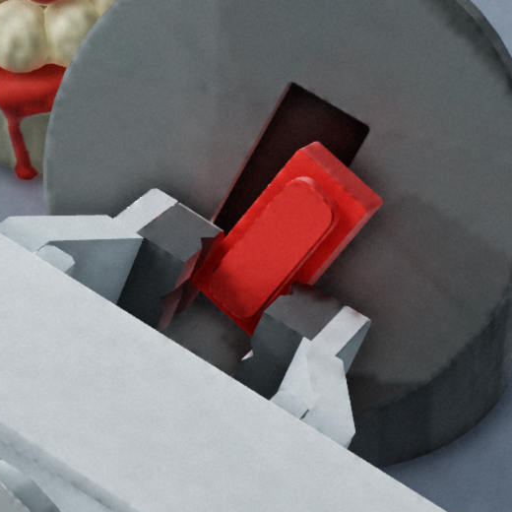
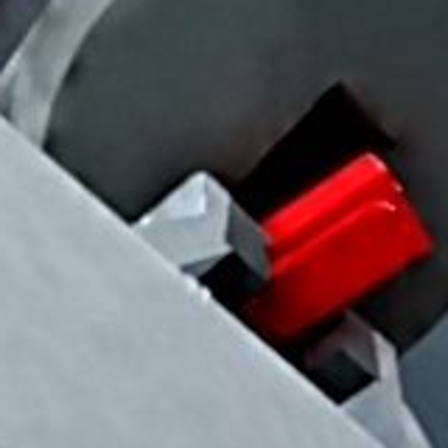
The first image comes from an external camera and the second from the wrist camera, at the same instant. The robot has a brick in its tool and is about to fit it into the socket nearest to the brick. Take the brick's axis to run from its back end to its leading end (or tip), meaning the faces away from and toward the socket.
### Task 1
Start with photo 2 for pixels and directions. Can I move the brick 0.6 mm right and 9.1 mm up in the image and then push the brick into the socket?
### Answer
No. Swing the brick's back end 10° right, pivoting on its leading end. Twist it 11° counterclockwise, as seen from its back end. Then make that move, and slide it straight in.
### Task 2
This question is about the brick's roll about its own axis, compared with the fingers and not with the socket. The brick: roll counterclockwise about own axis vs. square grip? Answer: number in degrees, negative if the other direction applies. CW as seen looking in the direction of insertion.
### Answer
-12
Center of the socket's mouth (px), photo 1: [285, 182]
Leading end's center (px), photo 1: [295, 235]
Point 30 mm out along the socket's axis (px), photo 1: [261, 203]
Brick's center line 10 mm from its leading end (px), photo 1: [277, 246]
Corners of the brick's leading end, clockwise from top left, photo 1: [316, 139], [384, 201], [274, 330], [208, 269]
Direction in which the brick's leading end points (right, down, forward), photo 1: [0.26, -0.18, 0.95]
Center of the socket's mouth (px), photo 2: [304, 179]
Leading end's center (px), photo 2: [314, 241]
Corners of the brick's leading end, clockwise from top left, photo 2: [210, 257], [369, 152], [414, 226], [262, 327]
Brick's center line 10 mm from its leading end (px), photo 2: [328, 263]
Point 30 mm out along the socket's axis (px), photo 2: [384, 240]
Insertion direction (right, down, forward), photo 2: [-0.40, -0.34, 0.85]
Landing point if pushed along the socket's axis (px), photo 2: [301, 230]
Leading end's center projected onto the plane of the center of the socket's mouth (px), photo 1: [299, 231]
